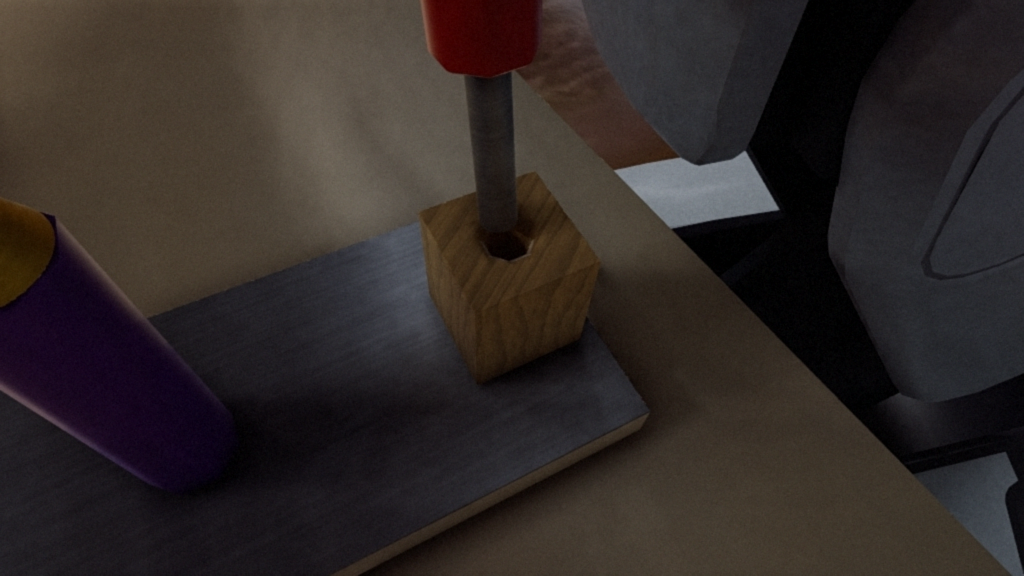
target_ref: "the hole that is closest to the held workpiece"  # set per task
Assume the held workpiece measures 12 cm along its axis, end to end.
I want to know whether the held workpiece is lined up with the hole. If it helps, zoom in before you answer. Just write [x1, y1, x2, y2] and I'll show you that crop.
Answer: [390, 70, 610, 290]
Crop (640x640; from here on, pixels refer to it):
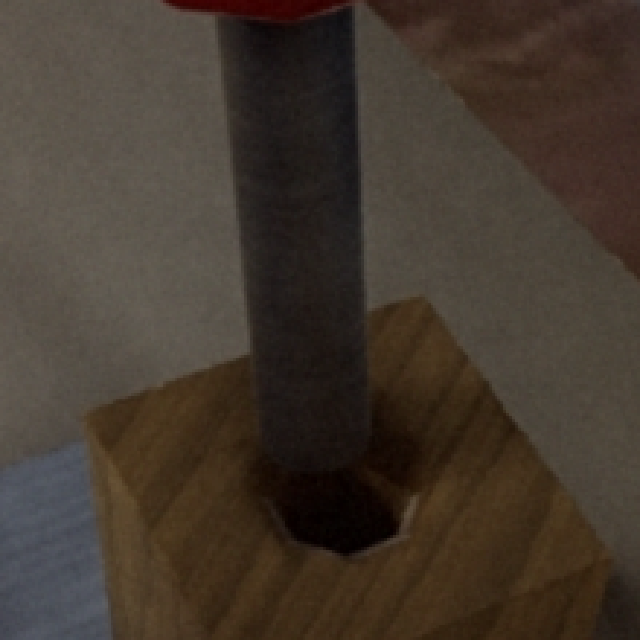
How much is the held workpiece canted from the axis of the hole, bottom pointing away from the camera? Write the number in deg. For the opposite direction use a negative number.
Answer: -6
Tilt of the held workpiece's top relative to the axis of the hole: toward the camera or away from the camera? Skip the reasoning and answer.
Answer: Away
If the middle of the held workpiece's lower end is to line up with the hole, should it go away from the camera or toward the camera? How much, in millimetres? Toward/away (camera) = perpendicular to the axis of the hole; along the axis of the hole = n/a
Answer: Toward, 3.2 mm
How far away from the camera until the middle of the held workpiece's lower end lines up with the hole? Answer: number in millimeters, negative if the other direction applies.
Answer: -3.2
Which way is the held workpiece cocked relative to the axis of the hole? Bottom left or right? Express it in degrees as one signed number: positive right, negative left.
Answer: 4
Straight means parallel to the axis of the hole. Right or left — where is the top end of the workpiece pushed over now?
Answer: It is pushed over to the left.
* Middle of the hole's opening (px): (342, 482)
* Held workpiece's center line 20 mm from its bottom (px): (299, 223)
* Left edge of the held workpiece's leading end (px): (259, 440)
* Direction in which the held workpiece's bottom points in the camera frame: [0.04, 0.64, 0.77]
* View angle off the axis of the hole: 39°
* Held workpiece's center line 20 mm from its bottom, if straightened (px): (321, 245)
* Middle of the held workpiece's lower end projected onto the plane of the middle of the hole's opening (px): (315, 448)
